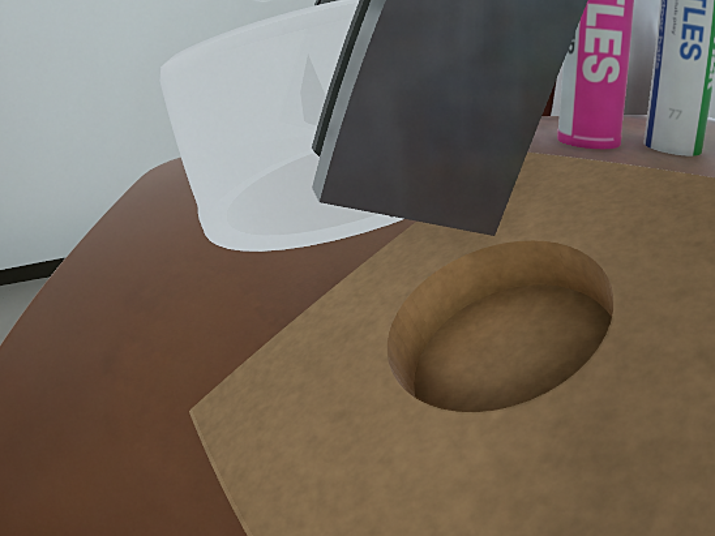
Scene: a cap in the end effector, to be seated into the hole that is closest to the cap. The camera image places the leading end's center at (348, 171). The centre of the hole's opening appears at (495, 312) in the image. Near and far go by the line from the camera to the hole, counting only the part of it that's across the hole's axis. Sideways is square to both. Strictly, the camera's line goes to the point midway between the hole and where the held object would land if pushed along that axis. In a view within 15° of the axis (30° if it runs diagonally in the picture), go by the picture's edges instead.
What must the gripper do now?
Swing the cap's back end 10° left and 2° to the near side, pivoting on its leading end. Move the cap 11.2 mm right and 2.2 mm to the far side. Then push it straight in.
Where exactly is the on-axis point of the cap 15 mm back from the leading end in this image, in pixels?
(323, 59)
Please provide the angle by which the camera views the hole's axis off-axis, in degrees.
49
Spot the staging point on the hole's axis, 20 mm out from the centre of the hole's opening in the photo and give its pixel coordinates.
(456, 218)
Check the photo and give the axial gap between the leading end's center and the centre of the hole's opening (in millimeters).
34.1
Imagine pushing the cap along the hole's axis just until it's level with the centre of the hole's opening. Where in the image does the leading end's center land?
(439, 348)
